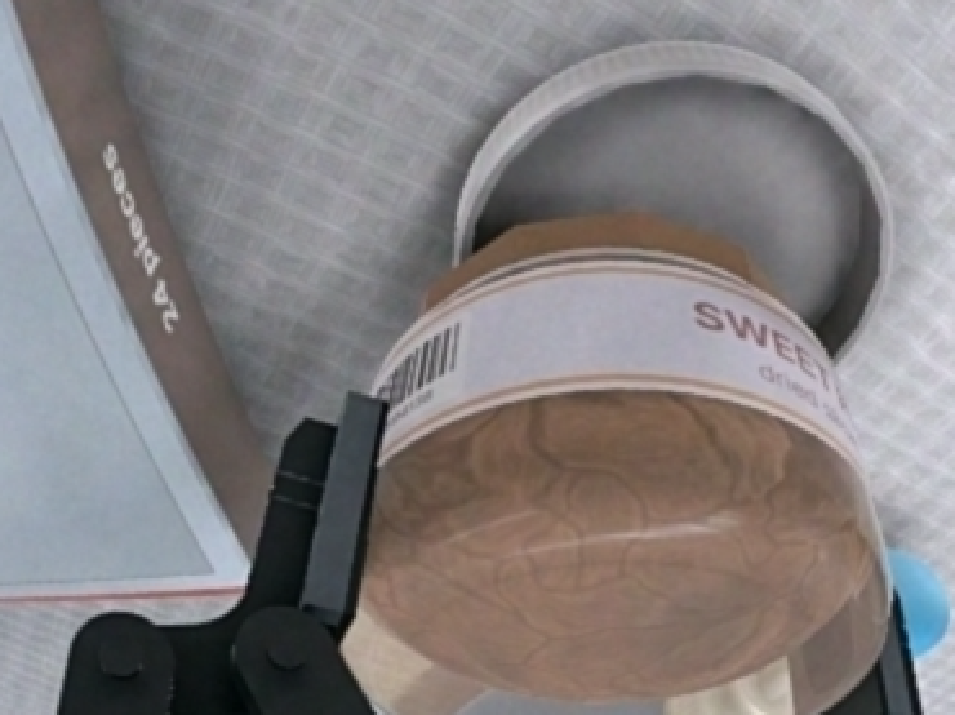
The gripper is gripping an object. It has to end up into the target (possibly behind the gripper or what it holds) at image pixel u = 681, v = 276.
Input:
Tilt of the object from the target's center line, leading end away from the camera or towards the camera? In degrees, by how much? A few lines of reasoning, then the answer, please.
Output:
If it were straight, the object would be seen about 39° from end-on
It's seen about 44° from end-on
Its rear end leans 44 - 39 = 5° away from the camera, so its leading end points towards the camera
So: Towards, 5 degrees
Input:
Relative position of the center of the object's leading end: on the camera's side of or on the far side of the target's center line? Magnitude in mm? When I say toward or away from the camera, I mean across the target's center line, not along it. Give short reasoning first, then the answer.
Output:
Leading end at (603, 379), target at (681, 276)
Gap along the axis ≈ 5.6 mm
Pushed straight in, it lands at (601, 361)
Its miss has a component of 66.1 px away from the camera
Scale that way ≈ 4.33 px/mm
Offset = 66.1 / 4.33 = 15.3 mm
So: Far side, 15.3 mm
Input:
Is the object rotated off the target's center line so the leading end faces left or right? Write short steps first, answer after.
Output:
Leading end at (603, 379)
50 mm back along its center line: (614, 607)
If it were straight, that would be at (633, 589)
The difference has a component of 23.7 px left
At about 6.65 px/mm, that's 23.7 / 6.65 = 3.6 mm
Its rear end leans asin(3.6 / 50) = 4° that way, so its leading end points right
So: Right
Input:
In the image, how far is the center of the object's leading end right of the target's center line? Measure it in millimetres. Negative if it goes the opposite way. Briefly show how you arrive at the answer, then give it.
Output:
Leading end at (603, 379), target at (681, 276)
Gap along the axis ≈ 5.6 mm
Pushed straight in, it lands at (601, 361)
Its miss has a component of 97.2 px left
Scale that way ≈ 5.32 px/mm
Offset = 97.2 / 5.32 = 18.3 mm
So: -18.3
